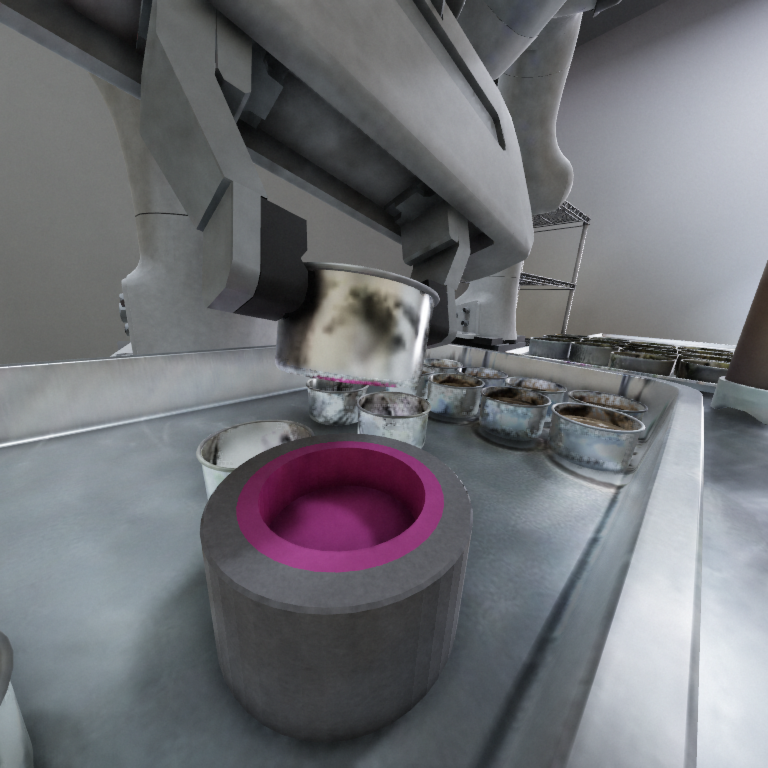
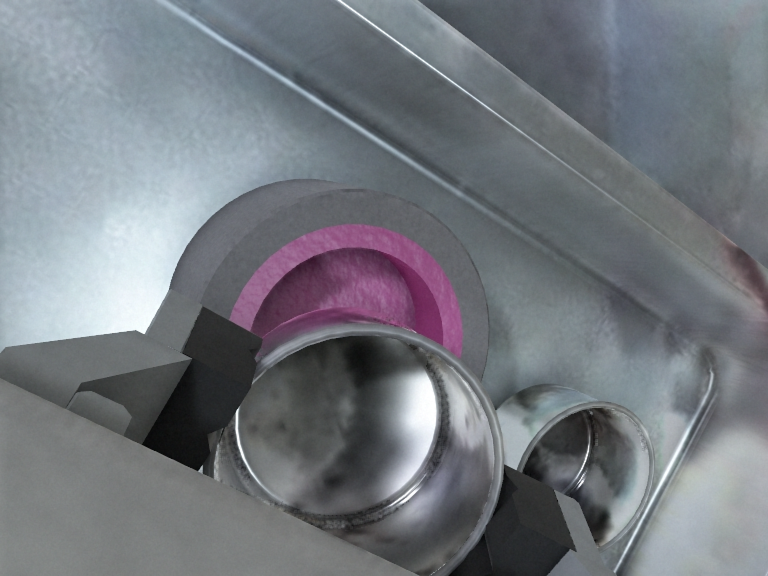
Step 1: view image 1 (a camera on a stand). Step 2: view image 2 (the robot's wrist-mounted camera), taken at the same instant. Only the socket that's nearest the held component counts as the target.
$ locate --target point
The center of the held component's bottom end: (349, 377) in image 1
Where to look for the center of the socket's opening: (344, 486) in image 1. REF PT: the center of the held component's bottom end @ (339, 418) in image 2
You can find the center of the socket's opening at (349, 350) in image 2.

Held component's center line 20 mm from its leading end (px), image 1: (358, 304)
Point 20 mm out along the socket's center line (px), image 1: (345, 415)
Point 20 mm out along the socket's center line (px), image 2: (386, 378)
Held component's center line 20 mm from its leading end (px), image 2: (355, 463)
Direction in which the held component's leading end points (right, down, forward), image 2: [-0.17, -0.17, 0.97]
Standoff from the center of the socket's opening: 26.4 mm
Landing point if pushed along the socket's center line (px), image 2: (297, 374)
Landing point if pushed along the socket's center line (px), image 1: (347, 462)

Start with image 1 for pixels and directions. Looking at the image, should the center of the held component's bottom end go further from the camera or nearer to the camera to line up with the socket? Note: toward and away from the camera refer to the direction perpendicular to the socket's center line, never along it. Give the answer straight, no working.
Nearer

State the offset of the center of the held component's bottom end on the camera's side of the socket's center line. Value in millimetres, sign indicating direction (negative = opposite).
-11.7

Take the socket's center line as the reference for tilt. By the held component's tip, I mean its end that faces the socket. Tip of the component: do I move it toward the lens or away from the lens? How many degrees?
Away from the lens, 11°

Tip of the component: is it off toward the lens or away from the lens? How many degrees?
Toward the lens, 11°

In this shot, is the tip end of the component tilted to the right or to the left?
It's tilted to the left.

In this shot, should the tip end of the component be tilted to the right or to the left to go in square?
It should be tilted to the right.
